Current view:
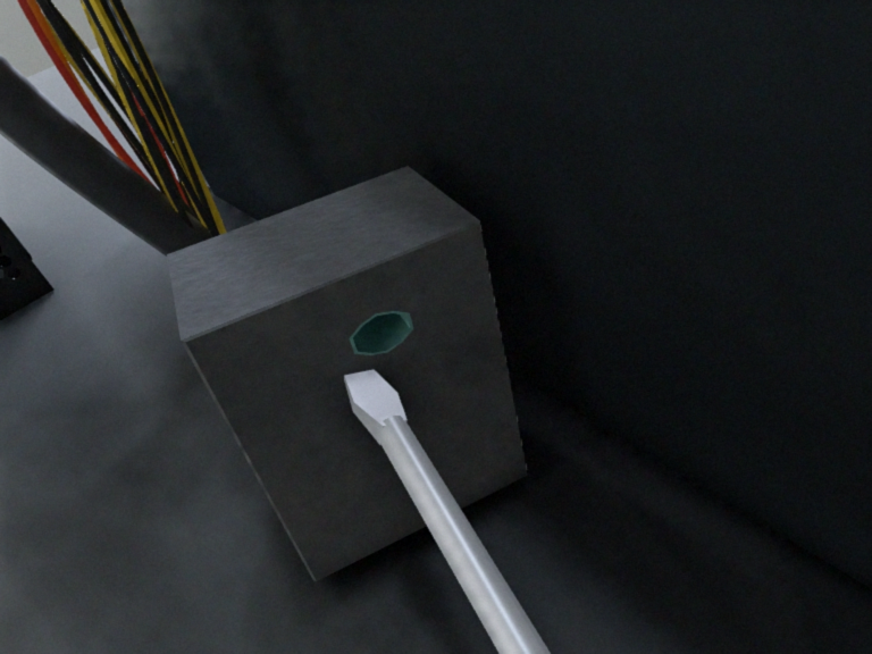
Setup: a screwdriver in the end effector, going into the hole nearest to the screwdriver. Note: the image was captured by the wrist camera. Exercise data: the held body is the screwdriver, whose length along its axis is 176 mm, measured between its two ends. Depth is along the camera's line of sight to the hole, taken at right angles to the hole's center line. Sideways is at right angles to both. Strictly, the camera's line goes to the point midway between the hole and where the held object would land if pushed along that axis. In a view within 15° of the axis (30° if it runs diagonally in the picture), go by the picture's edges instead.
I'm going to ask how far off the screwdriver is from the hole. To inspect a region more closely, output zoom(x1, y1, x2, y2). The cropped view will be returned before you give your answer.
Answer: zoom(220, 240, 450, 470)
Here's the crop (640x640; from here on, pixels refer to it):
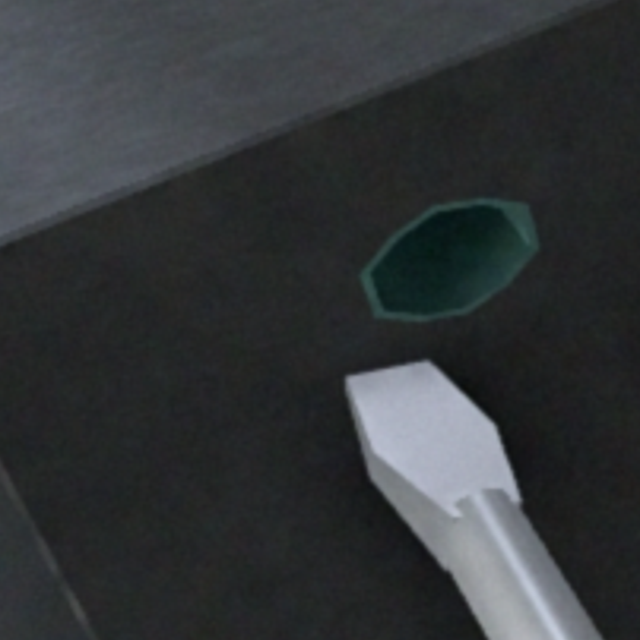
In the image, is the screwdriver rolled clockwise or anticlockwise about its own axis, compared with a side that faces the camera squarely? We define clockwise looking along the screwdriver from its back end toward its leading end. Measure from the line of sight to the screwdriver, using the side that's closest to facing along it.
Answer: Clockwise
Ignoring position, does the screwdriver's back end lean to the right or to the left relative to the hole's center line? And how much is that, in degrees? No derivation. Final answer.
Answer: Right, 1°
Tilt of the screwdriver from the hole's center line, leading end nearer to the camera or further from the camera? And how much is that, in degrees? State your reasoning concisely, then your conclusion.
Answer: Leading end at (387, 373)
10 mm back along its center line: (454, 486)
If it were straight, that would be at (440, 469)
The difference has a component of 23.0 px further from the camera
At about 13.66 px/mm, that's 23.0 / 13.66 = 1.7 mm
Its back end leans asin(1.7 / 10) = 10° that way, so its leading end points nearer to the camera
Answer: Nearer, 10°
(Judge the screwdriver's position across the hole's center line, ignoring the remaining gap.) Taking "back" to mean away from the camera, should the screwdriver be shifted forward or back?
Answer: forward
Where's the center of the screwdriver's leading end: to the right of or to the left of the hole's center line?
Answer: Left
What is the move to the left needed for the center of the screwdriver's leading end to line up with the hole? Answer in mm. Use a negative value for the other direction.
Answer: -6.7
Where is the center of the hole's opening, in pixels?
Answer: (451, 260)
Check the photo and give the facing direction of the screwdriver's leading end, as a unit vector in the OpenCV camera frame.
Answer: [-0.45, -0.58, 0.68]
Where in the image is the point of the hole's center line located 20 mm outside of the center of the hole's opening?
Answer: (581, 450)
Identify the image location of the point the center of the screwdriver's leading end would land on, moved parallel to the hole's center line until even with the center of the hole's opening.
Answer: (384, 368)
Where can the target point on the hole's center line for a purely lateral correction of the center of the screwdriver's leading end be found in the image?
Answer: (454, 265)
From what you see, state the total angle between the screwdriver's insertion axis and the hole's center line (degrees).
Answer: 10°
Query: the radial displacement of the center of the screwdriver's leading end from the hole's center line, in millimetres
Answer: 7.9 mm
